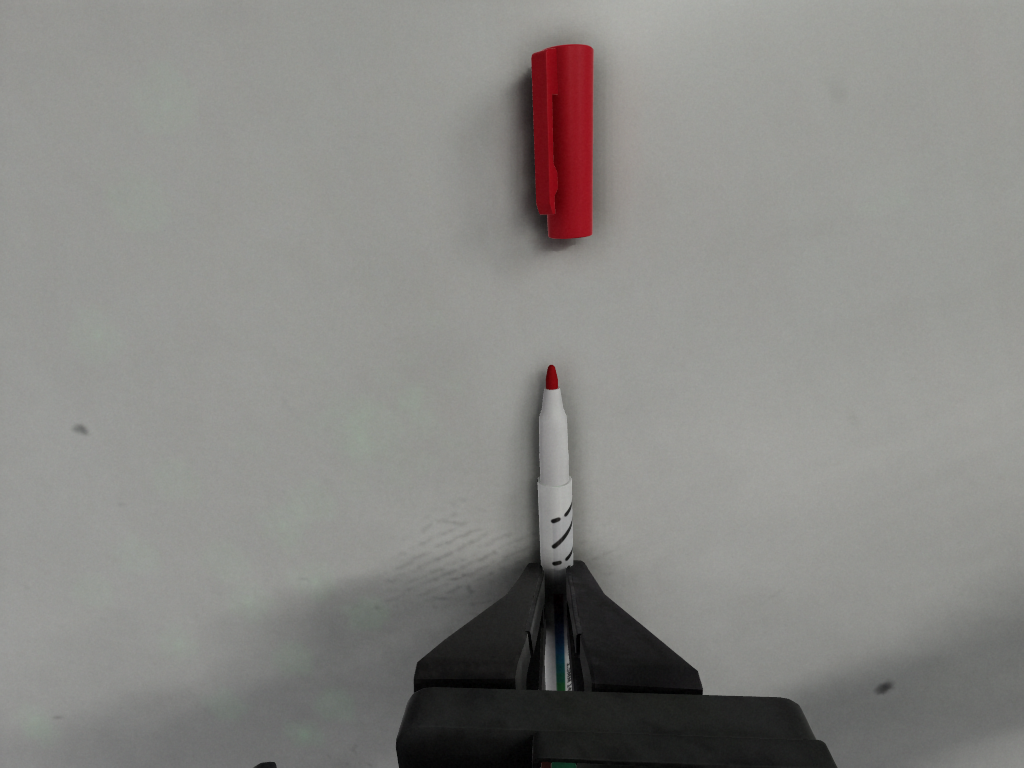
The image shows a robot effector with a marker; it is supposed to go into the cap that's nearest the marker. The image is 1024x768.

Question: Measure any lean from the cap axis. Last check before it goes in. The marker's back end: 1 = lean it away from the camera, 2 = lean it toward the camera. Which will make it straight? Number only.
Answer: 1

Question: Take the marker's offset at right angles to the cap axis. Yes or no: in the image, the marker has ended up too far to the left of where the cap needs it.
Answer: Yes

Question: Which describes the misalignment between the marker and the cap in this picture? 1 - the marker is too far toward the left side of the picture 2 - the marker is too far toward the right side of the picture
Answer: 1
